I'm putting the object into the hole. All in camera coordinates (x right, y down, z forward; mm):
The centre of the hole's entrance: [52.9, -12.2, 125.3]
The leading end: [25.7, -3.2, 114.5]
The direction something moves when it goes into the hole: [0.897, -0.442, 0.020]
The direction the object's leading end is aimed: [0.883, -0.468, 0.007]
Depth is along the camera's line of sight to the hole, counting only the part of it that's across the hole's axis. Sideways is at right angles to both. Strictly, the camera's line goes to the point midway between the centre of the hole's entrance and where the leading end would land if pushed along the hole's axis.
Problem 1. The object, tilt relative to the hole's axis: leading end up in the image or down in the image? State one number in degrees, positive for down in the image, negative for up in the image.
-2
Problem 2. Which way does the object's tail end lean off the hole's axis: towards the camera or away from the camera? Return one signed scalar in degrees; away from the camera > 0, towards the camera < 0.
+1
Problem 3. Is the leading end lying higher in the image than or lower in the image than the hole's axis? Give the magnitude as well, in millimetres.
Higher, 3.1 mm
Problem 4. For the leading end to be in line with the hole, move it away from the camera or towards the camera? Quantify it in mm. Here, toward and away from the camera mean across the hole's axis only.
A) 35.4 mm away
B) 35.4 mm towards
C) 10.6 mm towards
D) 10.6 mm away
D
